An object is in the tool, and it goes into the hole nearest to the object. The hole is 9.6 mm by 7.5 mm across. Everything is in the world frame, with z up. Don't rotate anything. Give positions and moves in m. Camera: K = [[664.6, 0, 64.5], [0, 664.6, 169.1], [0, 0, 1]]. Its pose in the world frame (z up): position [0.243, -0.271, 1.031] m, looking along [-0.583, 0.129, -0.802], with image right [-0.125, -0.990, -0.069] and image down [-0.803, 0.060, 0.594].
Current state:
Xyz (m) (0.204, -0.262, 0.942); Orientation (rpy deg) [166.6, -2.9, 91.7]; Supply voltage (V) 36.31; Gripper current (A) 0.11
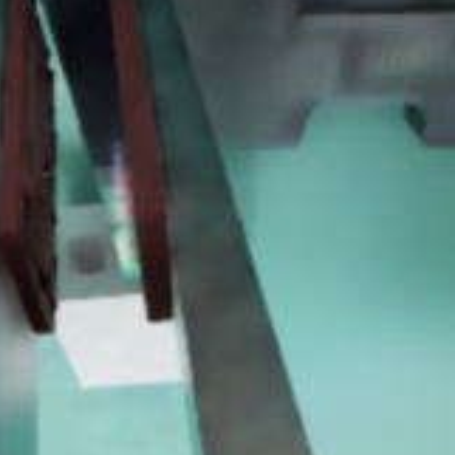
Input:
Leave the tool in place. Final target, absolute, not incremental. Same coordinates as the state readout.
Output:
(0.204, -0.262, 0.942)
